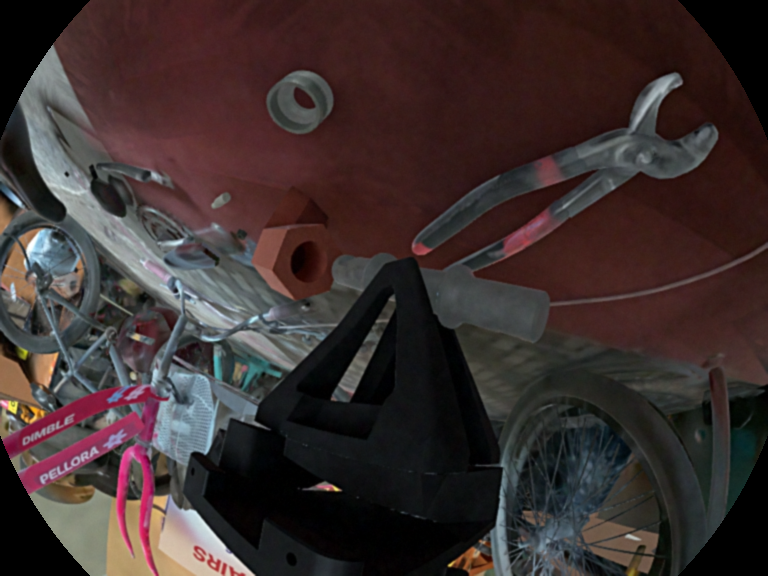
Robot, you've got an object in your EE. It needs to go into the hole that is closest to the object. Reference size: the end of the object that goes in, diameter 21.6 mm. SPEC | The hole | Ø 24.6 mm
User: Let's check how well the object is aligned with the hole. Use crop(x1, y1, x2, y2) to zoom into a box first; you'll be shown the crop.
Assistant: crop(220, 140, 480, 400)
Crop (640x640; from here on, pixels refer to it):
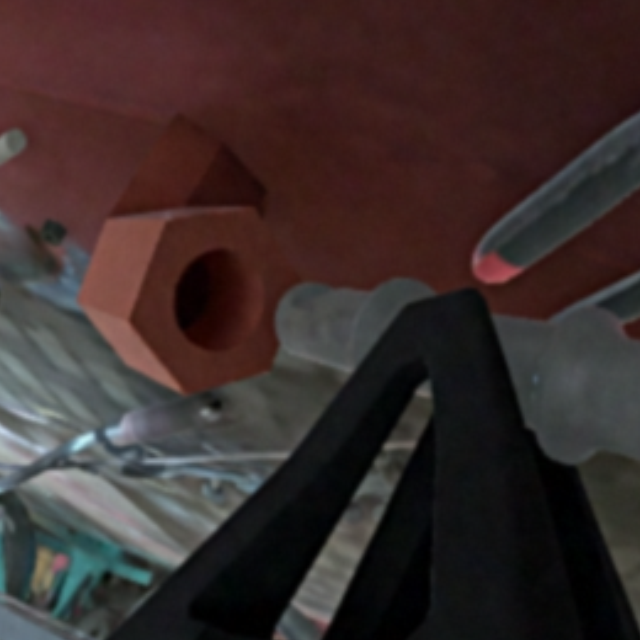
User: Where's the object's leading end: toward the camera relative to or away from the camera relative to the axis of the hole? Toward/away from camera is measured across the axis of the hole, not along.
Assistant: Away
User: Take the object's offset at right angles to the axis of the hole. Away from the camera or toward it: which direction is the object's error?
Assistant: Away from the camera.
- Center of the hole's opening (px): (220, 300)
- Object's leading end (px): (303, 318)
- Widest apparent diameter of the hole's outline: 103 px
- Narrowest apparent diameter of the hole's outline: 89 px
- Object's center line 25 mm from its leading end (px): (377, 336)
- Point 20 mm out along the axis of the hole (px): (262, 310)
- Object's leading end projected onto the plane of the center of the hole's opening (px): (253, 307)
